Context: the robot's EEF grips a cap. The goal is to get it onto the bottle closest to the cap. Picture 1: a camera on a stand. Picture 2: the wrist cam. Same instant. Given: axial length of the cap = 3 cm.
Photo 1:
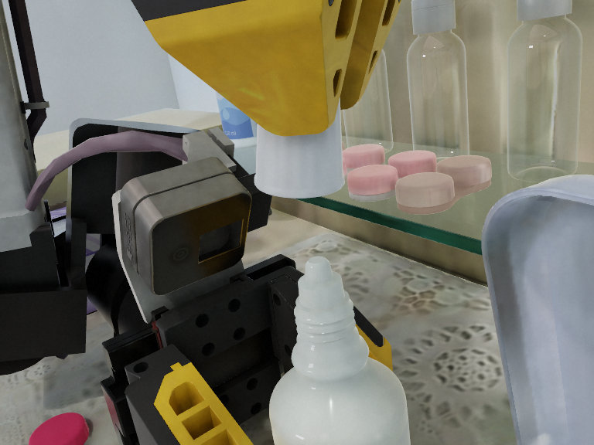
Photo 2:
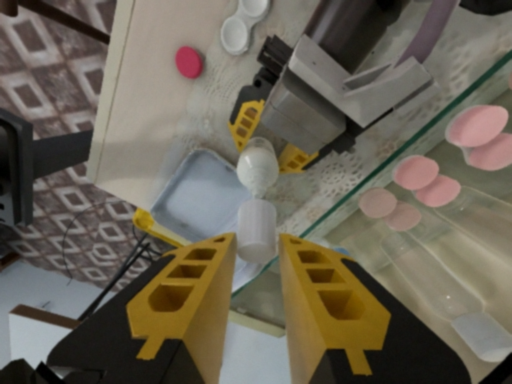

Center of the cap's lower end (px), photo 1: (299, 183)
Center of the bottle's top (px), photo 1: (316, 259)
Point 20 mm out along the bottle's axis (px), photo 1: (306, 194)
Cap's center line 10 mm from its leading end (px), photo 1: (299, 147)
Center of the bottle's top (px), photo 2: (257, 196)
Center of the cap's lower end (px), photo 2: (257, 212)
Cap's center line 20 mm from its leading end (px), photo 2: (256, 238)
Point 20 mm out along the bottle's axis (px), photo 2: (256, 211)
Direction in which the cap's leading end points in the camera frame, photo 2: [0.02, -0.62, 0.78]
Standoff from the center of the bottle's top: 23 mm
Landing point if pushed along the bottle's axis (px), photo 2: (257, 194)
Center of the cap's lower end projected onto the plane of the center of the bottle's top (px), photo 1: (311, 259)

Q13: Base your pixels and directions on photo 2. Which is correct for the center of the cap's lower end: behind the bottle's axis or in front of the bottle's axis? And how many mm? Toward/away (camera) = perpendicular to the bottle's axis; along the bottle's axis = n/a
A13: 2 mm in front

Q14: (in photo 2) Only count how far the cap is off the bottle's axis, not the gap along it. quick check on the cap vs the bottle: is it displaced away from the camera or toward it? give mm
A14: toward the camera, 2 mm

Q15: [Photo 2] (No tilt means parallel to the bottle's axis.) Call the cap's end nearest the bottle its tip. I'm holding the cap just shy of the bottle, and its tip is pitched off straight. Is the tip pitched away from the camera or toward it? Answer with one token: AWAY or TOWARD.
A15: TOWARD

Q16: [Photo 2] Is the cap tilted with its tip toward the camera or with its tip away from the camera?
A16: It's tilted 9° with its tip toward the camera.

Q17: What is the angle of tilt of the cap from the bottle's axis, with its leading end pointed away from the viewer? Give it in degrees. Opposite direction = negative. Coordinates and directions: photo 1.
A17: 3

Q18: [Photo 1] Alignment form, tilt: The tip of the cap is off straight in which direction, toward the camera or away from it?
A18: The tip is off straight by 3° away from the camera.

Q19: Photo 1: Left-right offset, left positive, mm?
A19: 1 mm

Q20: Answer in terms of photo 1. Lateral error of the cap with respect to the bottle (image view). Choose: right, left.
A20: Left

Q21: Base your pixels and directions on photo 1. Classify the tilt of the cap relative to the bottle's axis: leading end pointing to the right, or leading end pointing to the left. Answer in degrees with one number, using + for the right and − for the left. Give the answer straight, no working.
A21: -8
